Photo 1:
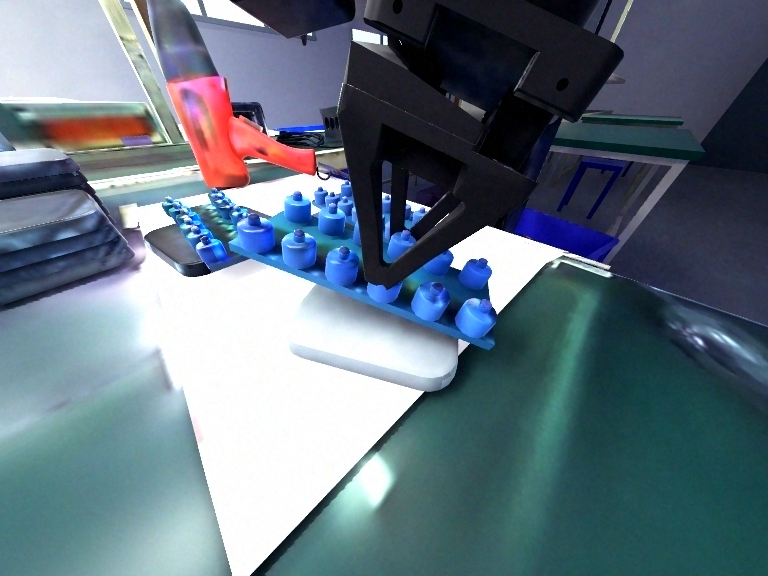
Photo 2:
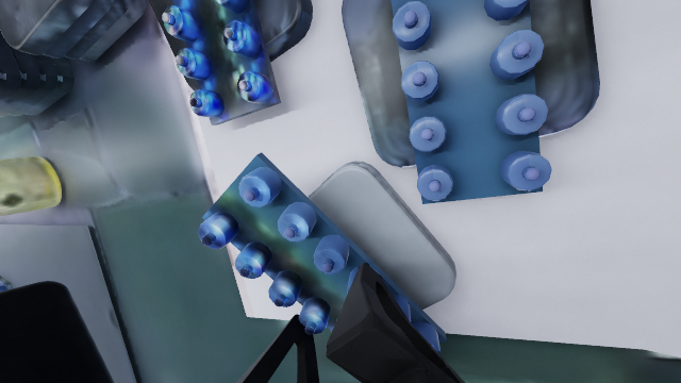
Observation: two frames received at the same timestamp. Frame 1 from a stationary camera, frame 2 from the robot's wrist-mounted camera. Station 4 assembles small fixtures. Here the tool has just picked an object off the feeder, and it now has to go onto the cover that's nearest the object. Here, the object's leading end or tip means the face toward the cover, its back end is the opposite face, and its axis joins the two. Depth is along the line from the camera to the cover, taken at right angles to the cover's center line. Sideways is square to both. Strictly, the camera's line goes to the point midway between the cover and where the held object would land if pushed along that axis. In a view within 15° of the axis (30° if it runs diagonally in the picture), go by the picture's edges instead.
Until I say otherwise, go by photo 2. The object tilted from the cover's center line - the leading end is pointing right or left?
left
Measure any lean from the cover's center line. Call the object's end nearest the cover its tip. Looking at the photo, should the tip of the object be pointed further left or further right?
It should be pointed further right.
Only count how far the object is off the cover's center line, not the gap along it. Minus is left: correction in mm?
8.5 mm
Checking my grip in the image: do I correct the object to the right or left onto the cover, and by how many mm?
Right, 8.5 mm
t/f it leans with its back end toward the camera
false
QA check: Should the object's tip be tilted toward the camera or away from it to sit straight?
The tip should be tilted 3.5° away from the camera.
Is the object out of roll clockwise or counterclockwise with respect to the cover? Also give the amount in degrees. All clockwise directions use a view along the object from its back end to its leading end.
clockwise, 0.7°
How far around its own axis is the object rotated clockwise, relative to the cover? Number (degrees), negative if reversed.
0.7
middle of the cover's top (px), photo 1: (383, 295)
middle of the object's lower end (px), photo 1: (371, 270)
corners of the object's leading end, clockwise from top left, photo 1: (230, 250), (289, 213), (484, 285), (489, 351)
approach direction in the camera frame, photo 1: [-0.01, 0.76, 0.65]
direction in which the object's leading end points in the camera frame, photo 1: [-0.22, 0.71, 0.67]
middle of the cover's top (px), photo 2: (349, 262)
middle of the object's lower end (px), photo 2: (327, 273)
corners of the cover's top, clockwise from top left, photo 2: (258, 243), (354, 154), (468, 288), (344, 350)
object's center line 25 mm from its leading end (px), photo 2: (318, 302)
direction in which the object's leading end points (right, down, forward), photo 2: [0.18, -0.39, 0.90]
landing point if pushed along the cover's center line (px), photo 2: (339, 256)
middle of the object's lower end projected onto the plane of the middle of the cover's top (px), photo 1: (372, 295)
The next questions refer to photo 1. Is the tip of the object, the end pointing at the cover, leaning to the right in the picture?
No
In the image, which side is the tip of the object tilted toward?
Left
